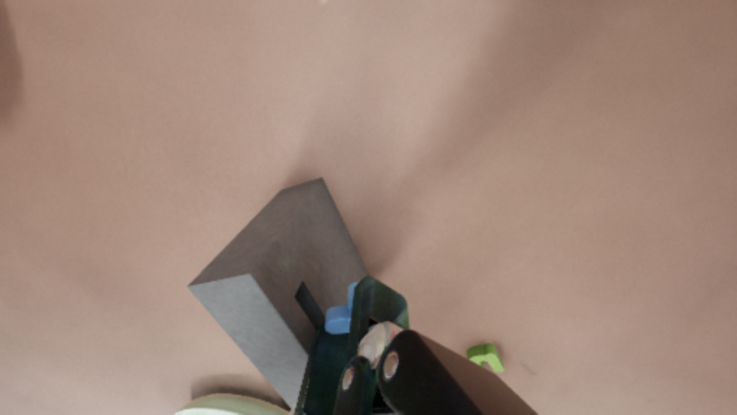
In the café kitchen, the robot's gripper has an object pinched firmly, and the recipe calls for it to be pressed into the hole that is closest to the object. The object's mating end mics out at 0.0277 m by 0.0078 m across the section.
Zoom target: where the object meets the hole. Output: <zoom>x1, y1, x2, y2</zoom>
<zoom>240, 230, 410, 400</zoom>
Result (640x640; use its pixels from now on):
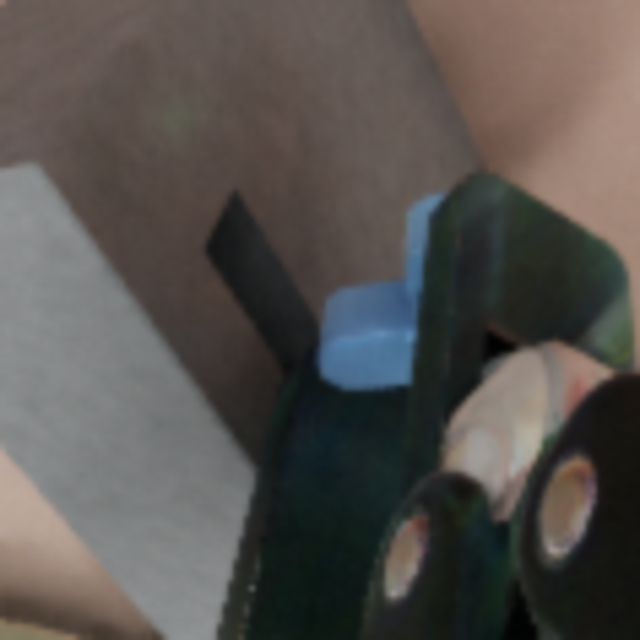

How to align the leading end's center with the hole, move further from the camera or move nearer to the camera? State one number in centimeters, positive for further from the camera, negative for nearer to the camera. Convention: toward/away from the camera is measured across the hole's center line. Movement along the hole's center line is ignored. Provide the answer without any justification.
0.51

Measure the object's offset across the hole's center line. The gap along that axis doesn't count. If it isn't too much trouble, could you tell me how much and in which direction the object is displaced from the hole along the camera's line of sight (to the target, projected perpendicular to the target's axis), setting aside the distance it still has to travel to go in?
5.1 mm toward the camera

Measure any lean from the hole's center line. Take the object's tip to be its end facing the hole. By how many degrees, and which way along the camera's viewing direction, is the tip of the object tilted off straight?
16.0° toward the camera

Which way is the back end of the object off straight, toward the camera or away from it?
Away from the camera, by 16.0°.

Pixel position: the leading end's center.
x=322, y=341

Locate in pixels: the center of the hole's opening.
x=276, y=306

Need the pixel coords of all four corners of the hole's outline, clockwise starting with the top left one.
x=235, y=187, x=338, y=354, x=316, y=421, x=203, y=250

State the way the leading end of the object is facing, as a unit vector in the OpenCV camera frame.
[-0.98, 0.17, 0.06]

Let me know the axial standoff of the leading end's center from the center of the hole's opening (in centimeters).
0.90

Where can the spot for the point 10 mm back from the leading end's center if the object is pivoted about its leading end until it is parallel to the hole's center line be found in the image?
x=401, y=331

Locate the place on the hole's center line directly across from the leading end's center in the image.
x=341, y=297

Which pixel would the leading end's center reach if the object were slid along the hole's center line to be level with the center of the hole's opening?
x=254, y=350
